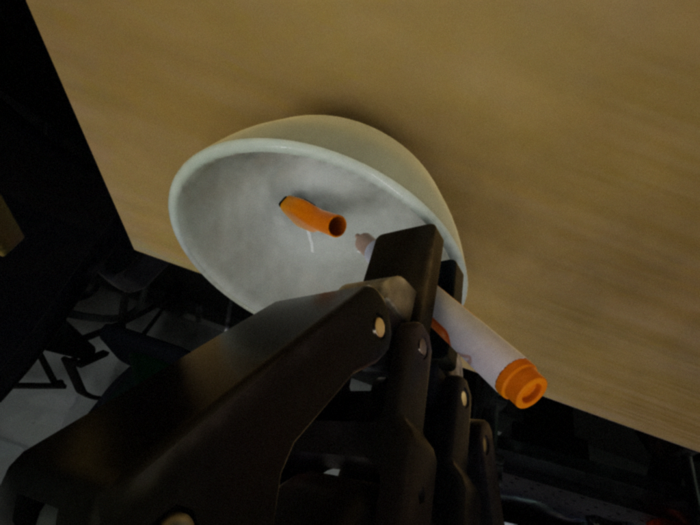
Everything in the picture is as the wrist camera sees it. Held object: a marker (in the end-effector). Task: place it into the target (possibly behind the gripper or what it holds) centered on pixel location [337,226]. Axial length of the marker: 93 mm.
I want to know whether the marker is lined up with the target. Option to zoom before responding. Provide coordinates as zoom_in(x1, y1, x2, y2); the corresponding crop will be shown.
zoom_in(280, 180, 390, 290)
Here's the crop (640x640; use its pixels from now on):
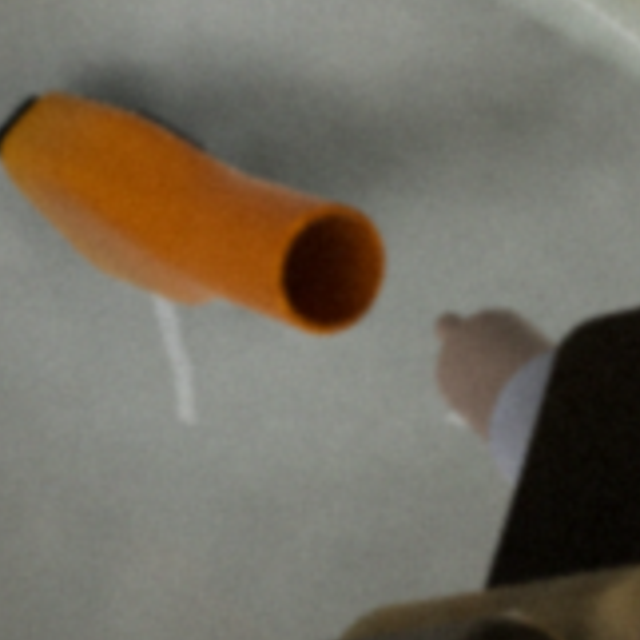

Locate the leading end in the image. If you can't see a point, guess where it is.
(444, 322)

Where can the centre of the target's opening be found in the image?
(331, 270)

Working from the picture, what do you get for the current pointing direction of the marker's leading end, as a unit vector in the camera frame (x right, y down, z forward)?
[-0.39, -0.43, 0.81]

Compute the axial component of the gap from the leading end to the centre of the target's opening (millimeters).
20.1

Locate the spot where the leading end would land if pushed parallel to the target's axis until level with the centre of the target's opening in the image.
(299, 271)

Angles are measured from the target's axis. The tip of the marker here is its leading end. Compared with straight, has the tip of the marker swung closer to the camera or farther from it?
farther

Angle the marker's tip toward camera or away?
toward

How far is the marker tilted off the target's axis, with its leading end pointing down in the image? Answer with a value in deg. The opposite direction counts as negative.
-13

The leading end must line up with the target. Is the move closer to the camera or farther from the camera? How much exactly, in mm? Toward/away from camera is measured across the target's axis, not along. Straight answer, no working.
2.8 mm farther
